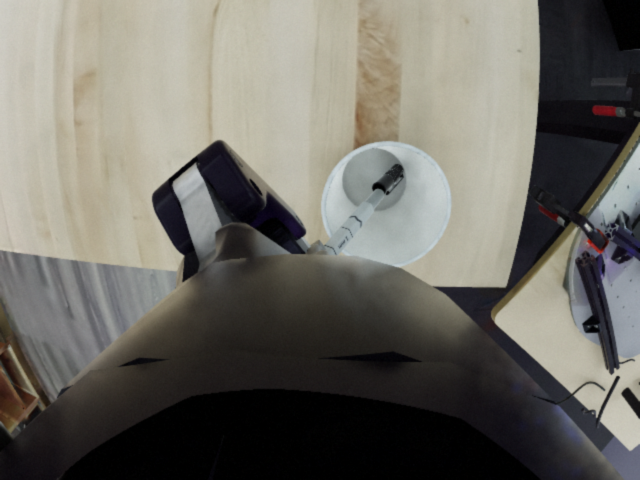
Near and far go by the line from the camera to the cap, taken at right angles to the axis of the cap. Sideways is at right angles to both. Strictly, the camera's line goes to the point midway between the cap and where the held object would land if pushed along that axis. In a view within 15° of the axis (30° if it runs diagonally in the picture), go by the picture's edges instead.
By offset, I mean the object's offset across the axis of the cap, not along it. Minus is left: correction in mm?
-2.8 mm
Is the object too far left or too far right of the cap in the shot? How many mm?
Right, 2.8 mm
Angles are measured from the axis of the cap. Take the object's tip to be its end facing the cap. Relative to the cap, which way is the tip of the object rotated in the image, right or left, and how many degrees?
Left, 2 degrees
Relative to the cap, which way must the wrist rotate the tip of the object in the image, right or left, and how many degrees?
Right, 2 degrees
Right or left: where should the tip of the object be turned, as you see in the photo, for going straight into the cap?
right
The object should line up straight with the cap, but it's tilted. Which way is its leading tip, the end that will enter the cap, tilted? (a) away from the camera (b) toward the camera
a
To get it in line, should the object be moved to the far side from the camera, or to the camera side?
To the far side from the camera, 3.5 mm.
